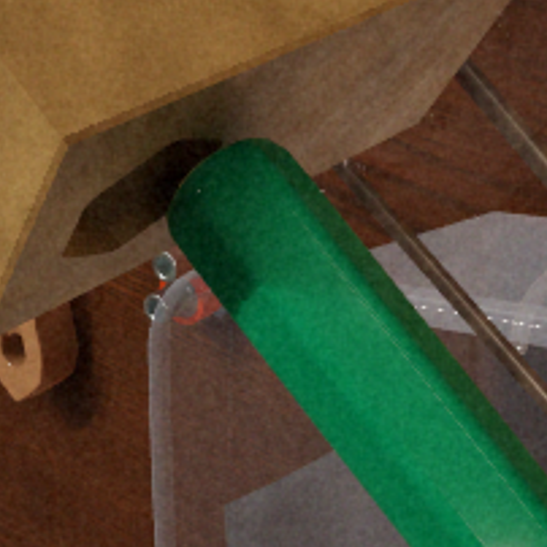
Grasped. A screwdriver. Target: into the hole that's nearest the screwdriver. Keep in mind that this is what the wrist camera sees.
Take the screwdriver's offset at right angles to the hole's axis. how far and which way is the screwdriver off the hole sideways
6 mm right
